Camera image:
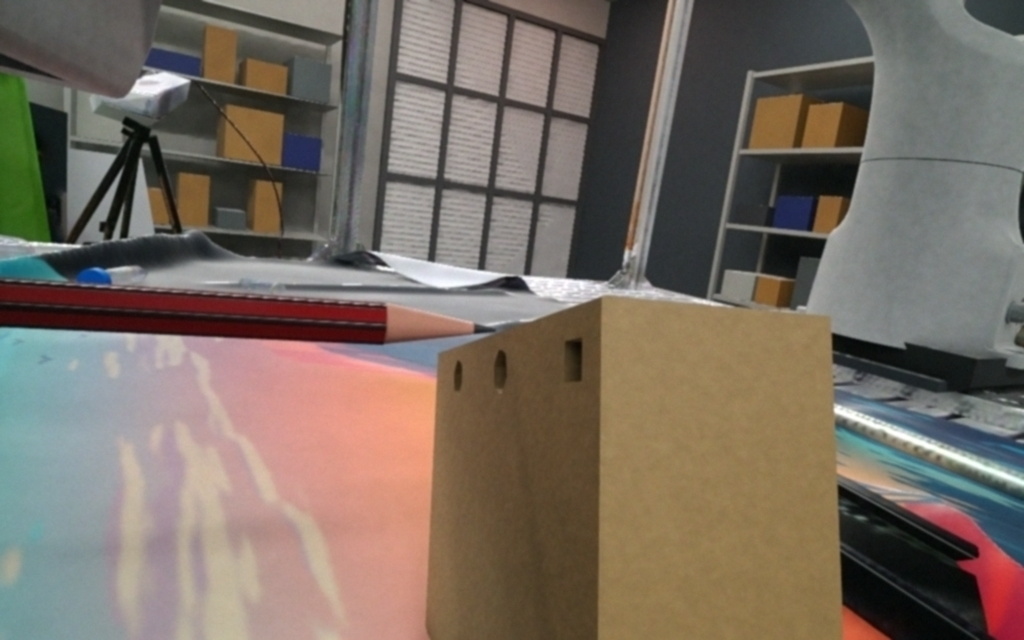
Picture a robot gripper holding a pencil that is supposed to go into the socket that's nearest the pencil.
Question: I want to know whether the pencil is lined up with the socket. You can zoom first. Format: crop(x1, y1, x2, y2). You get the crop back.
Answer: crop(330, 190, 590, 450)
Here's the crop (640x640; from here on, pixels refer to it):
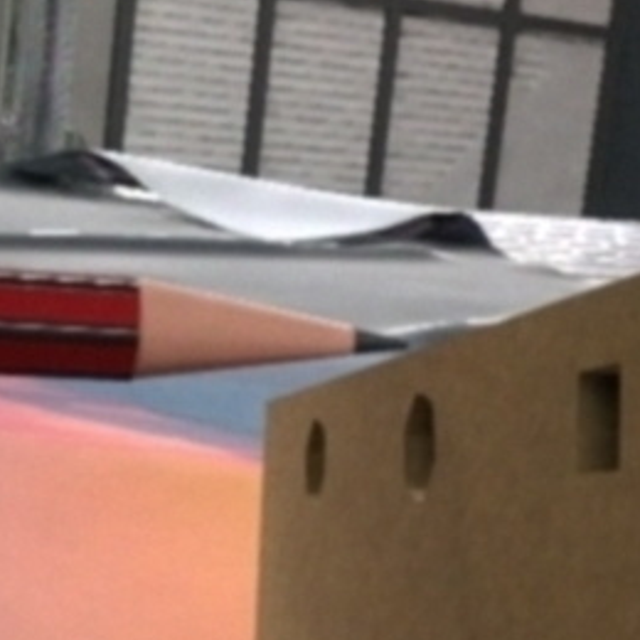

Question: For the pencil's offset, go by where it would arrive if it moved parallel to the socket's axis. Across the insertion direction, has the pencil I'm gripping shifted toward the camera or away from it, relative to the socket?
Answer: It has shifted toward the camera.

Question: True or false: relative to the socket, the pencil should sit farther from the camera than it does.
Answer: True

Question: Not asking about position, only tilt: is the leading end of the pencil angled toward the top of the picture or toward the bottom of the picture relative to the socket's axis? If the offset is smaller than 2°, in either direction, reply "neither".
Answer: neither

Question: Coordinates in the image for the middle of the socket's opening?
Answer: [418, 446]

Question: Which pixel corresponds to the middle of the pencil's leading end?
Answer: [408, 344]

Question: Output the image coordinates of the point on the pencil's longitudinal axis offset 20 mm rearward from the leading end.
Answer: [117, 328]

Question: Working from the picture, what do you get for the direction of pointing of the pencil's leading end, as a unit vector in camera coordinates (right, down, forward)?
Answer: [0.95, 0.06, 0.31]

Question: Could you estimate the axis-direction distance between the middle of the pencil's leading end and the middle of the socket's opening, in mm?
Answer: 2 mm

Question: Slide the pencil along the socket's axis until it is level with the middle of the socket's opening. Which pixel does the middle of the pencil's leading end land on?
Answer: [431, 346]
